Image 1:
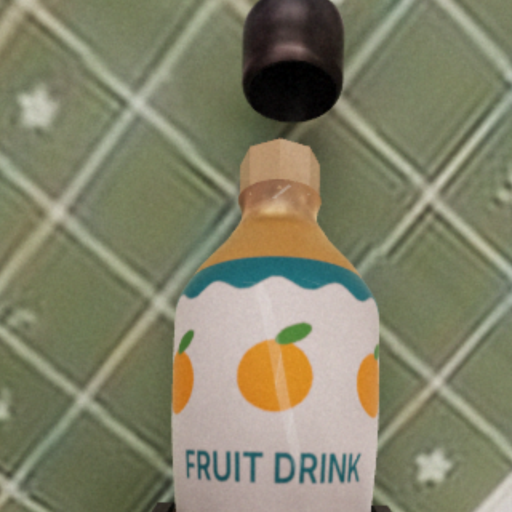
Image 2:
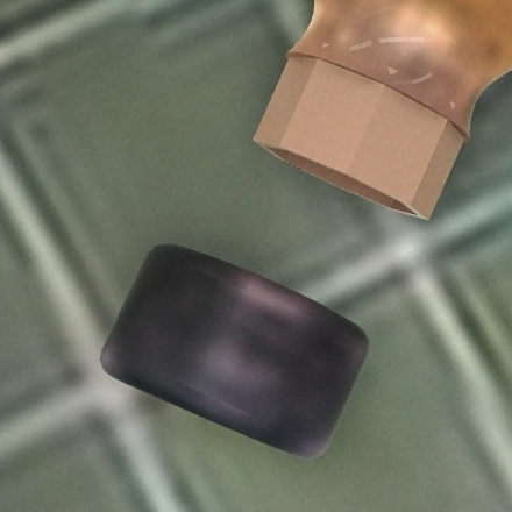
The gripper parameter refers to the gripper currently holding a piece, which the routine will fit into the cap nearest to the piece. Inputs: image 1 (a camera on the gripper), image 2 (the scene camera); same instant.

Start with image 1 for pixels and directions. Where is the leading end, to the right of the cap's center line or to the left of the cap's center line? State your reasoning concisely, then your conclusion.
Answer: Leading end at [280, 165], cap at [292, 94]
Gap along the axis ≈ 17.2 mm
Pushed straight in, it lands at [281, 104]
Its miss has a component of 11.0 px to the left
Scale that way ≈ 3.3 px/mm
Offset = 11.0 / 3.3 = 3.3 mm
So: left

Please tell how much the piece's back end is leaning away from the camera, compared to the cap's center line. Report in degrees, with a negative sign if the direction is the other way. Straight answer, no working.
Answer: -5

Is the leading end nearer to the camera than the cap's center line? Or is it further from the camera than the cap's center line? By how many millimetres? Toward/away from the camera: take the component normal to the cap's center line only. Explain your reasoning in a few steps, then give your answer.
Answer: Image 1: leading end at [280, 165], cap at [292, 94]
Image 2: leading end at [341, 181], cap at [264, 288]
Let g be the gap along the axis, d the offset away from image 1's camera, and s the offset to the right in image 1
s ≈ -3.3 mm
In image 1 it looks 17.1 mm out along the axis: 0.85 g + 0.52 d + 0.01 s = 17.1
In image 2 it looks 16.7 mm out along the axis: 1.0 g - 0.09 d = 16.7
Solving: g = 17.1 mm, d = 4.9 mm
So: further, 4.9 mm

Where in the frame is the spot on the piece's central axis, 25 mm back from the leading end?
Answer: [278, 246]

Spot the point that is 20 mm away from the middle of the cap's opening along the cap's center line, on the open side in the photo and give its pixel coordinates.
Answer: [290, 167]

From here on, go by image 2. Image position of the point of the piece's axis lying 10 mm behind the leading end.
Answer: [372, 111]

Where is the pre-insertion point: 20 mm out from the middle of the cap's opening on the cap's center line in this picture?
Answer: [329, 144]

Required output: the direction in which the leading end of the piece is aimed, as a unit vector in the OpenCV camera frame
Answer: [-0.41, 0.91, -0.02]

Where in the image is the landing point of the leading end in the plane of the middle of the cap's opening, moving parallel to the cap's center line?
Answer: [286, 302]

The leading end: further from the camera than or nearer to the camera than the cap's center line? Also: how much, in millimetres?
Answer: further, 4.7 mm

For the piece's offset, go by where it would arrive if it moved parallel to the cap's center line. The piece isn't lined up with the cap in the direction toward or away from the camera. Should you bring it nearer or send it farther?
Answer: Nearer

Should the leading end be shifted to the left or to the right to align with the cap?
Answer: left

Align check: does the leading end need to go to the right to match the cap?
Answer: no
